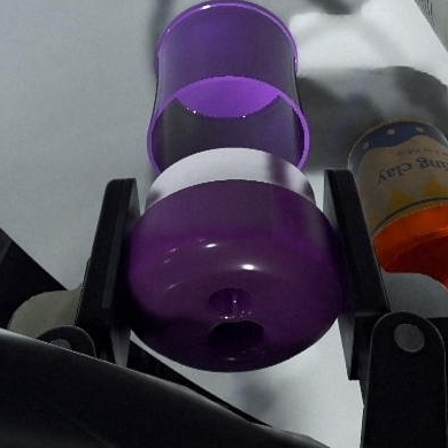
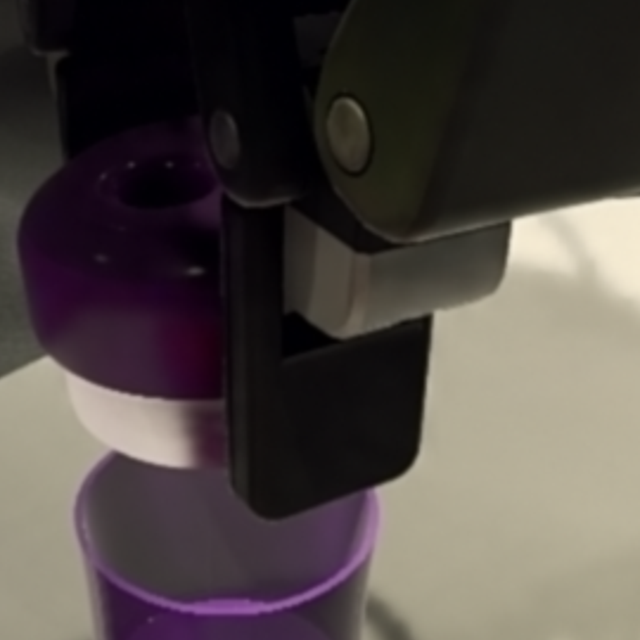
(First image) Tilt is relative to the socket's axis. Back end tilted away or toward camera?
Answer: away
